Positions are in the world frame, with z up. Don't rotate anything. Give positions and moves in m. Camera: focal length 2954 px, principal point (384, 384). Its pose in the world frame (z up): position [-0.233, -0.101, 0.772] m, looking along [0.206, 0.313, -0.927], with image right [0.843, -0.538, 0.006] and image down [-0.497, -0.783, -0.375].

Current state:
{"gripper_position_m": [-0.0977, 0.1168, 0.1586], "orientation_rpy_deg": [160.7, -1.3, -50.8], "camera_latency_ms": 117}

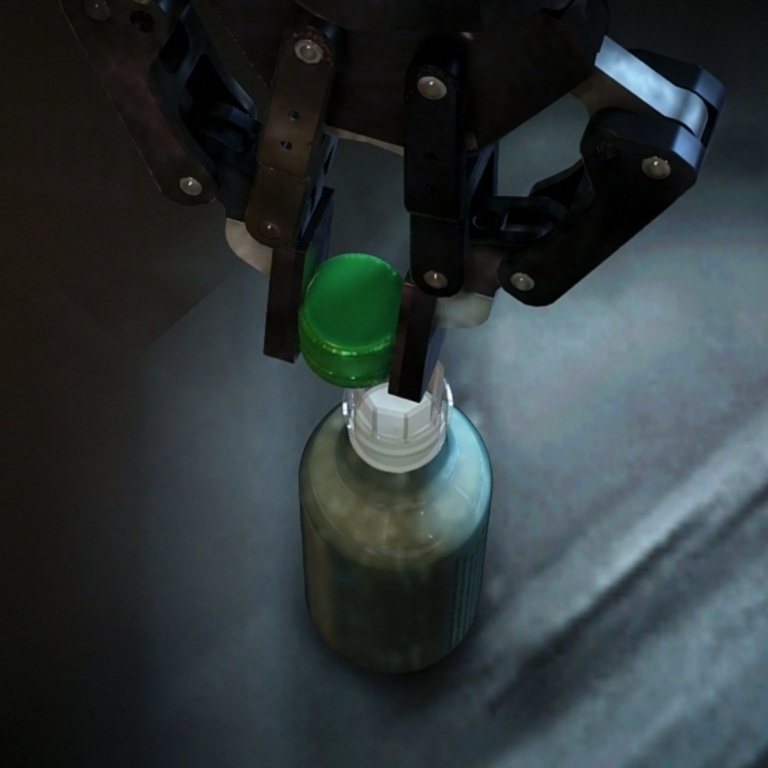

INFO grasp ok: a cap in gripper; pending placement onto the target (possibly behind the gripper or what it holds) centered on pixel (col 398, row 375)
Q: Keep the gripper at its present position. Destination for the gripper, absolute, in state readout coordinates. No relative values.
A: [-0.0977, 0.1168, 0.1586]
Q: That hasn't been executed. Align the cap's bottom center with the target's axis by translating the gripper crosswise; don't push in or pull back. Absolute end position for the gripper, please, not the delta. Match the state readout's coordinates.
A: [-0.0929, 0.1061, 0.1586]
